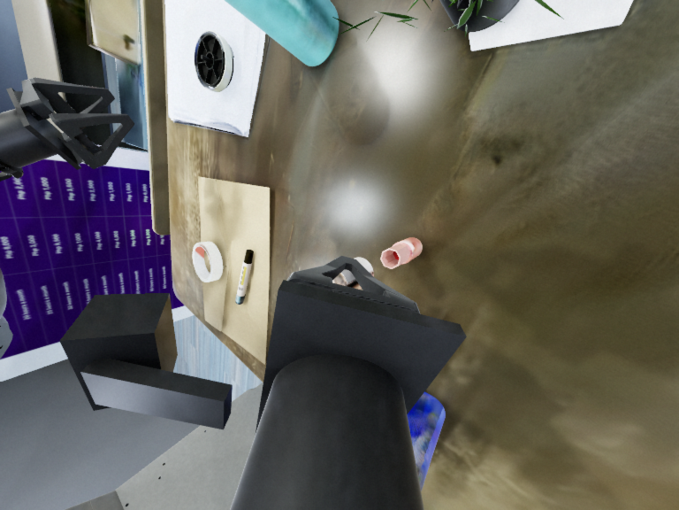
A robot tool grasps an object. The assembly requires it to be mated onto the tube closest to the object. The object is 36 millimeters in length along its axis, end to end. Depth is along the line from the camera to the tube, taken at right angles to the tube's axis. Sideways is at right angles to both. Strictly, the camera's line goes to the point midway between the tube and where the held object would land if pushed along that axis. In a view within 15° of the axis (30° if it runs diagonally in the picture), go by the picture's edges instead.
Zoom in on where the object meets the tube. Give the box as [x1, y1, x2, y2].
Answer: [310, 220, 410, 320]
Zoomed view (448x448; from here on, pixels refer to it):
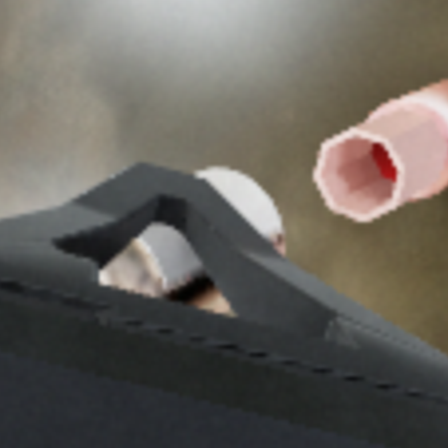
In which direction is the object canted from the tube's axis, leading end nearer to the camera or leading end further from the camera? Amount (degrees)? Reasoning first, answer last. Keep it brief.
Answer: Leading end at (229, 231)
30 mm back along its center line: (129, 279)
If it were straight, that would be at (148, 272)
The difference has a component of 20.8 px further from the camera
At about 4.64 px/mm, that's 20.8 / 4.64 = 4.5 mm
Its tail end leans asin(4.5 / 30) = 9° that way, so its leading end points nearer to the camera
So: nearer, 9°
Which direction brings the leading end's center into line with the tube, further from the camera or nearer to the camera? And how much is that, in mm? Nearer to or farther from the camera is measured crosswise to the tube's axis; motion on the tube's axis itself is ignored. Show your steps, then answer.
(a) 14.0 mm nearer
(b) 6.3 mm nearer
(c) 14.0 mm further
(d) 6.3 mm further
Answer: Leading end at (229, 231), tube at (358, 174)
Gap along the axis ≈ 35.8 mm
Pushed straight on, it lands at (303, 195)
Its miss has a component of 58.3 px further from the camera
Scale that way ≈ 4.16 px/mm
Offset = 58.3 / 4.16 = 14.0 mm
So: a
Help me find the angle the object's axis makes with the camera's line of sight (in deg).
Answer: 40°
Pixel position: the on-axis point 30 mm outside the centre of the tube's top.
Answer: (302, 203)
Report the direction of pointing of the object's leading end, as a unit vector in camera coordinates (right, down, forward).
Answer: [0.65, -0.22, 0.73]
